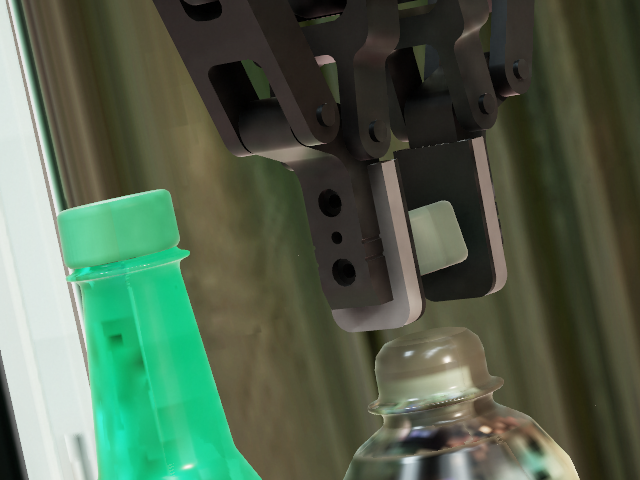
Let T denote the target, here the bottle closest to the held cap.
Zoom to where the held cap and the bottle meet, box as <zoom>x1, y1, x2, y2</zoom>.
<zoom>300, 200, 480, 380</zoom>
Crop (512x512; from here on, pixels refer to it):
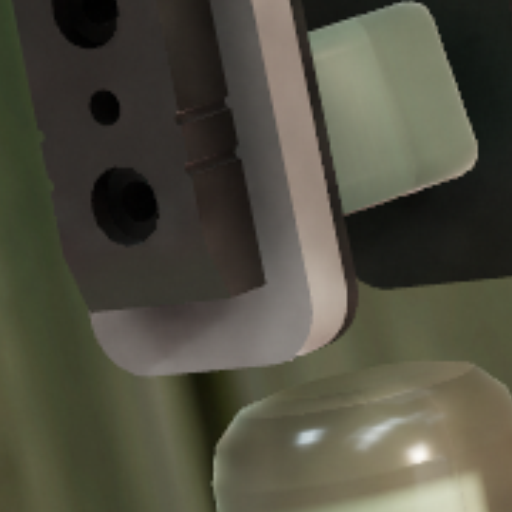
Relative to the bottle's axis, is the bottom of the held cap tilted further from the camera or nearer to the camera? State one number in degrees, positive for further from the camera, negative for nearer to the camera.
-5
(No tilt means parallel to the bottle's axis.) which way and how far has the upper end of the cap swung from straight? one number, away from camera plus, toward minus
+5°
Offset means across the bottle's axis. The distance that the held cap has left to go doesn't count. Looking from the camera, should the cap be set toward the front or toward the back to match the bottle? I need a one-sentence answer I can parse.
It should be set toward the front.
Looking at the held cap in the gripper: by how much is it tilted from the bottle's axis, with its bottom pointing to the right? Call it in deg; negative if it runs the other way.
7
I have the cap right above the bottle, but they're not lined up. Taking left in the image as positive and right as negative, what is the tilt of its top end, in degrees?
7°
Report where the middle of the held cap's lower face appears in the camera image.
[314, 226]
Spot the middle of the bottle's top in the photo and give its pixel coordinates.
[353, 380]
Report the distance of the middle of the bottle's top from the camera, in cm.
53.5 cm
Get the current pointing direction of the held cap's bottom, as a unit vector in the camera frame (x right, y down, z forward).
[0.33, 0.94, -0.02]
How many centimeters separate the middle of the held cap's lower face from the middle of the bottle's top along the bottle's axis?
1.28 cm
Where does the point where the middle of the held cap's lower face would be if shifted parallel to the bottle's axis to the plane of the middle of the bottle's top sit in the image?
[346, 376]
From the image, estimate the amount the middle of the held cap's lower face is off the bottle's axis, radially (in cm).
0.42 cm
